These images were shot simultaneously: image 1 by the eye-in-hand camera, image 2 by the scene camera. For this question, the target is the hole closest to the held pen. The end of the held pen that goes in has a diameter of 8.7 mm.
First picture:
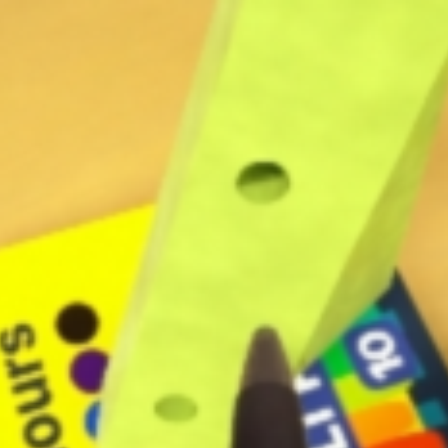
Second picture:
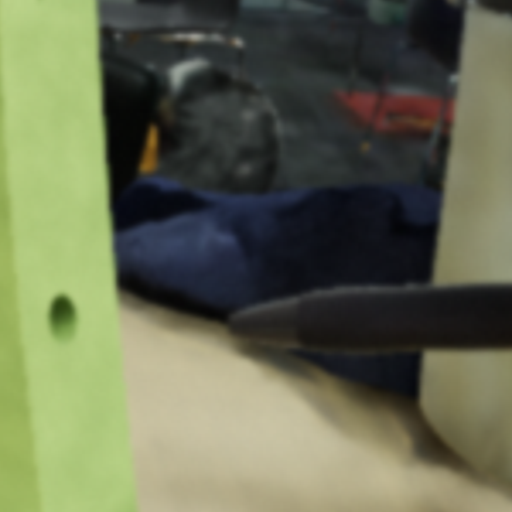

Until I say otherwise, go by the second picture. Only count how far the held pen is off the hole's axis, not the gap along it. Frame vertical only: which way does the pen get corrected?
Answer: Toward the top

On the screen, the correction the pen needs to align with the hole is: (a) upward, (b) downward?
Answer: (a) upward
